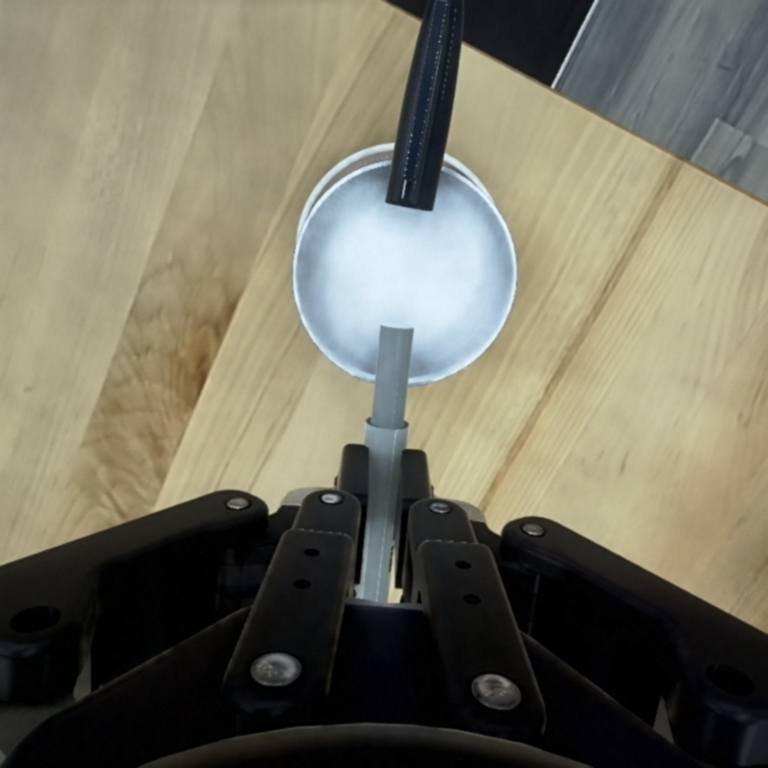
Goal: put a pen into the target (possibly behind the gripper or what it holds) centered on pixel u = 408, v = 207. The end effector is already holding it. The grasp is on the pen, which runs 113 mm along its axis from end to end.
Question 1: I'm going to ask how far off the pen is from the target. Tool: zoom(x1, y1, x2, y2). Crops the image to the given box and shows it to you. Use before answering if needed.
zoom(240, 170, 570, 500)
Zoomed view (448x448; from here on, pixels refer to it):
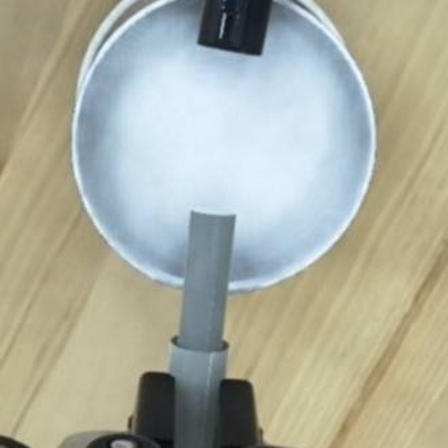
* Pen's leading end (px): [213, 211]
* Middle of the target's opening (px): [228, 51]
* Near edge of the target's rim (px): [228, 50]
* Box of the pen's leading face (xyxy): [190, 207, 236, 215]
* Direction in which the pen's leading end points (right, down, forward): [0.10, -0.97, -0.24]
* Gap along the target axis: 29.7 mm
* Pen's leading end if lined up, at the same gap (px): [200, 206]
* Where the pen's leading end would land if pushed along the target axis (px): [243, 53]
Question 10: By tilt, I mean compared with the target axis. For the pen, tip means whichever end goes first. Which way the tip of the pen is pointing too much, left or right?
It points too much to the left.
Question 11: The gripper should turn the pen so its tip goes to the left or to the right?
So the tip goes to the right.
